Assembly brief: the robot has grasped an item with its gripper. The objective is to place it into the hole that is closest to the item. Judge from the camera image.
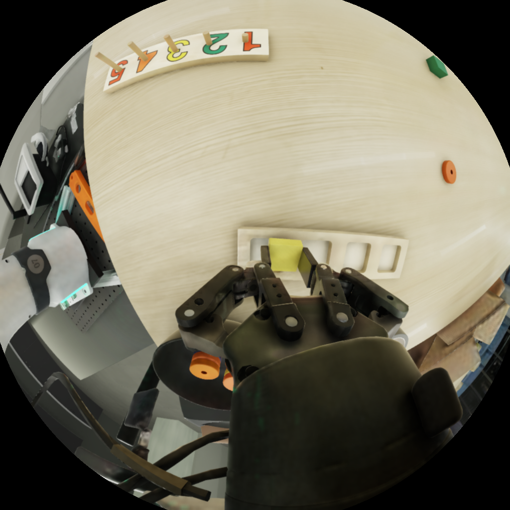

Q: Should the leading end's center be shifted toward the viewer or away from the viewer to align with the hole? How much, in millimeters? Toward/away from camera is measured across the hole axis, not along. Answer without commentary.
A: away, 1.4 mm
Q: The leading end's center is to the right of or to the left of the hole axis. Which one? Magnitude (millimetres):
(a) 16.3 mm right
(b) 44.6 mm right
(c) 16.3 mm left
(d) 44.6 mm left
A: a
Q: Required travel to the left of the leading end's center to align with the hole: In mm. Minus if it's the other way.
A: 16.3
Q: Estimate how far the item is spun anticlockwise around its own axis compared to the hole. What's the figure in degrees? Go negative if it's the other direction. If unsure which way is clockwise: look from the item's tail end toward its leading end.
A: -2.4
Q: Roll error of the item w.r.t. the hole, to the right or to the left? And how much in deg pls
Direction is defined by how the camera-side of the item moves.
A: right, 2.4°
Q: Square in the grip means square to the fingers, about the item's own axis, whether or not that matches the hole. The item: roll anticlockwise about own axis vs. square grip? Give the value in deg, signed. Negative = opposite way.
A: -2.4
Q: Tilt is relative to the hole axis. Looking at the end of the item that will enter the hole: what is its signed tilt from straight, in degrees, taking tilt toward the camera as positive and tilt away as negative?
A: 18.1°
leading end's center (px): (282, 252)
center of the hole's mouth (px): (266, 255)
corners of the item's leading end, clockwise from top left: (268, 237), (301, 239), (294, 265), (265, 263)
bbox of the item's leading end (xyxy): [265, 237, 301, 265]
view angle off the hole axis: 19.5°
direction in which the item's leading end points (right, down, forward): [-0.01, -0.61, 0.79]
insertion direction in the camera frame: [0.00, -0.32, 0.95]
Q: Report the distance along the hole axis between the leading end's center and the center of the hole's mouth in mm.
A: Can't tell exactly from this far: about 0 to 14 mm. A closer look would settle it.
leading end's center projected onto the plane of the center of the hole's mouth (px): (281, 249)
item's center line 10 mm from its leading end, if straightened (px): (284, 255)
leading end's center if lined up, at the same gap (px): (266, 258)
